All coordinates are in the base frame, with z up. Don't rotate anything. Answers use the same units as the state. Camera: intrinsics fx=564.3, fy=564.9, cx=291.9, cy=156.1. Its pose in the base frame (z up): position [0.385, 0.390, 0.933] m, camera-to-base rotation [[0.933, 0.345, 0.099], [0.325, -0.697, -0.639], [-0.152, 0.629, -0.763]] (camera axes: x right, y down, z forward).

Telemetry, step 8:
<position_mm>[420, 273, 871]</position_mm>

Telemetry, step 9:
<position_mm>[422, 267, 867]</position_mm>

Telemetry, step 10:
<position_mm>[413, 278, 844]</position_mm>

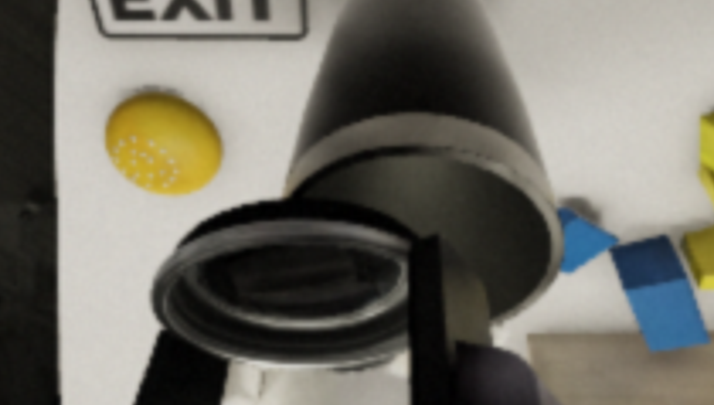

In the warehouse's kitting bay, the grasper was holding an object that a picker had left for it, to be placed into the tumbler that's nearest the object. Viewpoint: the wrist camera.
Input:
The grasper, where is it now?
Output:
[413, 278, 844]
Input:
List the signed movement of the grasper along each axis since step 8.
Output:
[-7, 5, -27]
